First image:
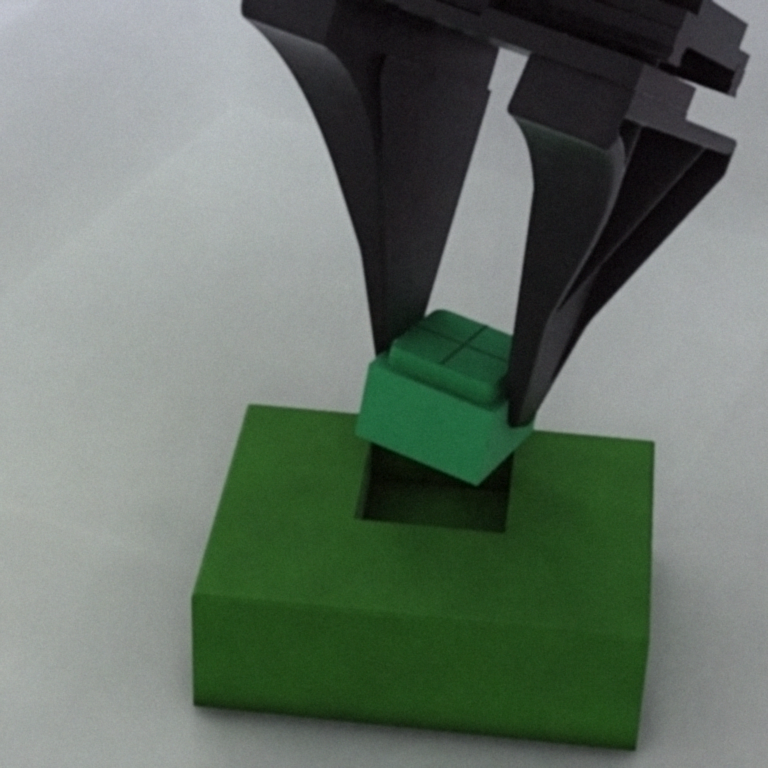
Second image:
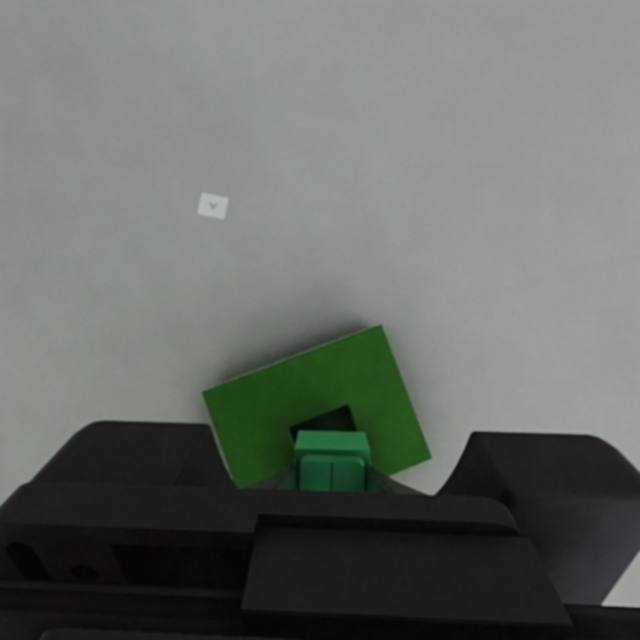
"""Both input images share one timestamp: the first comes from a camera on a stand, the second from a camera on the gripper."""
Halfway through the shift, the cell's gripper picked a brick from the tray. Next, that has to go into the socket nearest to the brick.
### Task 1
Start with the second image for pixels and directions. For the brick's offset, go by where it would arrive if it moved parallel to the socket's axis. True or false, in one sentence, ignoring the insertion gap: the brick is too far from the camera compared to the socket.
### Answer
True, it is too far from the camera.
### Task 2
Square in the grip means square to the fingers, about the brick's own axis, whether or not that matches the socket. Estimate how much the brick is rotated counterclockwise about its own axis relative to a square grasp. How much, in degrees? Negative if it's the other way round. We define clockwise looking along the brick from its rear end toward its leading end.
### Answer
0
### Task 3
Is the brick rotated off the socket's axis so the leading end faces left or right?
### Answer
Right
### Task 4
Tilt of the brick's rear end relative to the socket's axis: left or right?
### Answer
Left
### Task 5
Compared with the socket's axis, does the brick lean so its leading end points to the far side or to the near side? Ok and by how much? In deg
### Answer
6 degrees to the near side
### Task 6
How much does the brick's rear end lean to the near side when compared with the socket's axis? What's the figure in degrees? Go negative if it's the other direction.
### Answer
-6
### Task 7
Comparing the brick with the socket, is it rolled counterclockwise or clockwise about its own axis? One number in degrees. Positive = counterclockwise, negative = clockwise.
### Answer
-21
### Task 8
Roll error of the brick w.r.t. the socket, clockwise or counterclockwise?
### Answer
Clockwise
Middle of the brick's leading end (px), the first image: (445, 433)
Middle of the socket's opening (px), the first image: (436, 481)
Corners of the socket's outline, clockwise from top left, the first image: (371, 432), (515, 445), (504, 533), (353, 518)
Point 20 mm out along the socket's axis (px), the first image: (440, 411)
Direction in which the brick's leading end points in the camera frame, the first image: [-0.17, 0.86, 0.49]
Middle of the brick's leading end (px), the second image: (331, 463)
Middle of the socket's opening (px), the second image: (329, 448)
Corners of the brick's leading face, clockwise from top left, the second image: (298, 430), (365, 431), (363, 495), (297, 493)
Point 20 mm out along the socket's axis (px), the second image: (332, 461)
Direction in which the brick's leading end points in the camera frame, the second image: [0.03, -0.07, 1.00]
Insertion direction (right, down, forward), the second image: [-0.06, 0.06, 1.00]
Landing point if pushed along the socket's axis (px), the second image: (329, 455)
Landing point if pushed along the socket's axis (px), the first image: (442, 473)
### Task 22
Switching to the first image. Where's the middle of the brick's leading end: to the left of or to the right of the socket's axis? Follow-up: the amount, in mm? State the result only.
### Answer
1 mm right
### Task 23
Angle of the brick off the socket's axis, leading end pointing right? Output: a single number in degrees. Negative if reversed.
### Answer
-8
